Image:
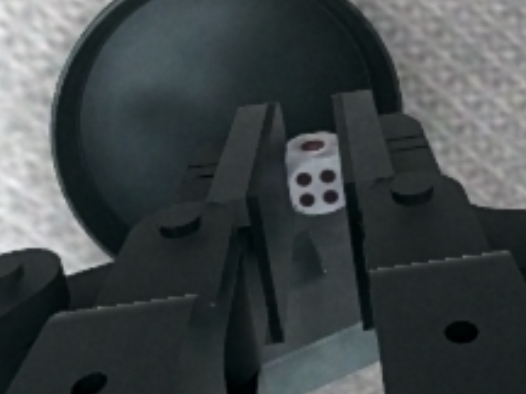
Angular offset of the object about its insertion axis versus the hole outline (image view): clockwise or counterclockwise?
clockwise
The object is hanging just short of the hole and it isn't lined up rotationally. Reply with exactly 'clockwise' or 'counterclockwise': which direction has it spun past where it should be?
clockwise
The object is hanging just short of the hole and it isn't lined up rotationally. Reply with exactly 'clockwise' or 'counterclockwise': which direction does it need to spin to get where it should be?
counterclockwise
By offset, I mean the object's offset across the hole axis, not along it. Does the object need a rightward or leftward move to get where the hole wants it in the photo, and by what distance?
Leftward, 10.1 mm
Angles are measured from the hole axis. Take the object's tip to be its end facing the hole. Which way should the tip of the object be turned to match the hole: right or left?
Right
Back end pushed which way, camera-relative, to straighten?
Toward the camera.
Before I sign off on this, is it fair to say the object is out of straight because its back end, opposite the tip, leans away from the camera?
Yes
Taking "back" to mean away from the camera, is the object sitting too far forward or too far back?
too far back
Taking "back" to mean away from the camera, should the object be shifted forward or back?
forward
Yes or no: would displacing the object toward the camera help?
Yes
